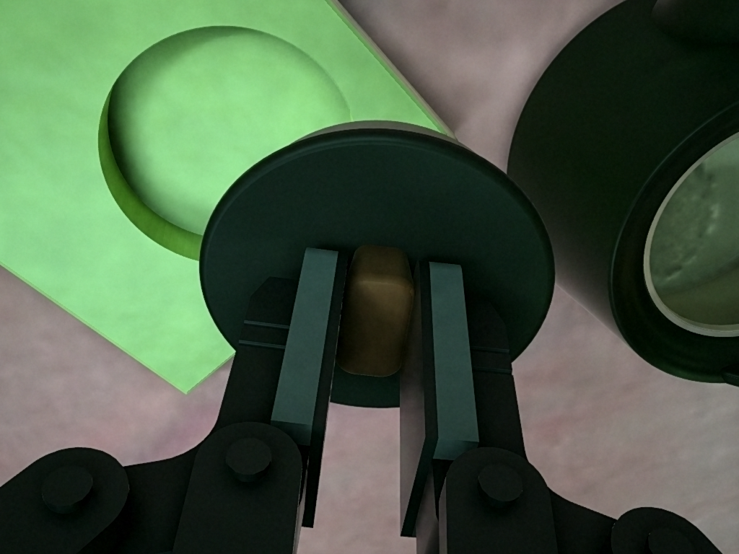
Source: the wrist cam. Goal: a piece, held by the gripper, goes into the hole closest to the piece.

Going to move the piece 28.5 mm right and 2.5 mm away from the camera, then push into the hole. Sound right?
No. That move goes the wrong way. Swing the piece's back end 10 degrees right and 8 degrees toward the camera, pivoting on its leading end. Move the piece 28.5 mm left and 2.5 mm away from the camera. Then slide it straight in.
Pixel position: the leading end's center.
(378, 243)
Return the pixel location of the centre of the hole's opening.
(230, 155)
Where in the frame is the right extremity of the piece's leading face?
(518, 243)
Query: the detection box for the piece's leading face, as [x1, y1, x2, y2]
[238, 118, 518, 343]
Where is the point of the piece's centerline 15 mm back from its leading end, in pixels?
(375, 297)
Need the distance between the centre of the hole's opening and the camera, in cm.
19.3 cm
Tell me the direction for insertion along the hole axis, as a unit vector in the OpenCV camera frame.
[-0.13, -0.52, 0.85]
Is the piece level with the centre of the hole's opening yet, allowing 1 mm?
No
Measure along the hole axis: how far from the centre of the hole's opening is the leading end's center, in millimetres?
55.3 mm
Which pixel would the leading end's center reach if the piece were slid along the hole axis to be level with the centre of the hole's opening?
(346, 134)
